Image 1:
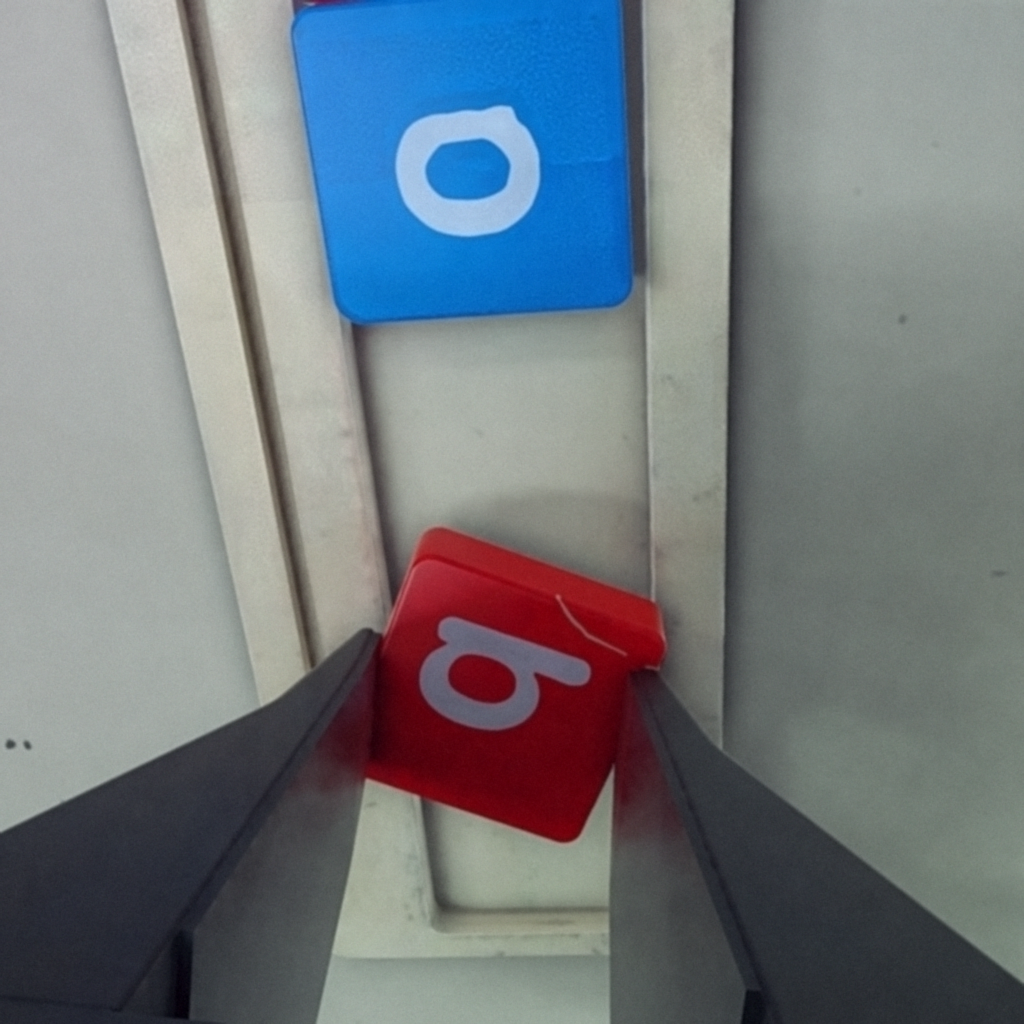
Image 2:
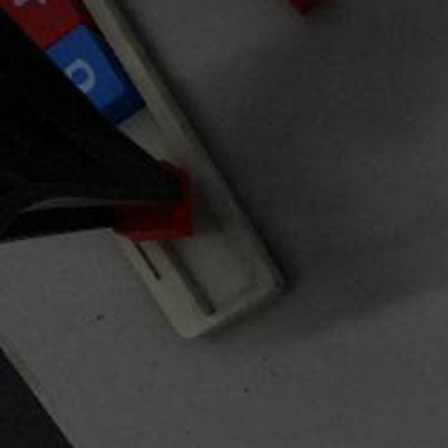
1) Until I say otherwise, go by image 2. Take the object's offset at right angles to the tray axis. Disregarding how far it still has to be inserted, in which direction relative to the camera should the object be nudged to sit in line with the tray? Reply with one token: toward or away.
toward

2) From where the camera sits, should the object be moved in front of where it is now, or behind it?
in front

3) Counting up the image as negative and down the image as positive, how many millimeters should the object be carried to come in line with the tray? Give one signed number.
-1.6 mm

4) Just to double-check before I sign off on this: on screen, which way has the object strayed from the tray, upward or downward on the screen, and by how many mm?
Downward, 1.6 mm

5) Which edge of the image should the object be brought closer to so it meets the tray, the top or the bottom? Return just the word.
top

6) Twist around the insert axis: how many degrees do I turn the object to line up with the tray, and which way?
23.9°, counterclockwise

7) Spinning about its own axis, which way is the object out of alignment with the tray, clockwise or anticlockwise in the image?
It's out clockwise.

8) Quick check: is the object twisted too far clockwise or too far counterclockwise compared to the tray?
clockwise

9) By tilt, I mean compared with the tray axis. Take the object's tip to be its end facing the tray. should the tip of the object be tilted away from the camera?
yes

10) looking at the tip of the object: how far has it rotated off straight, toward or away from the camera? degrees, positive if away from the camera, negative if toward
-5.3°

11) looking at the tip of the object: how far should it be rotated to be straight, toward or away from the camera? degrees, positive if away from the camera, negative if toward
+5.3°

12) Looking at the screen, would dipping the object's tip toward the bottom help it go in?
No

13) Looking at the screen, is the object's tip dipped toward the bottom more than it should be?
Yes

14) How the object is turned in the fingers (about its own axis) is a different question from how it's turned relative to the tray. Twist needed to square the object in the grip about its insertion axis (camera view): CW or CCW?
CCW

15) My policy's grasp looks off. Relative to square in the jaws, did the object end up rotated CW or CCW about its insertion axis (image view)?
CW
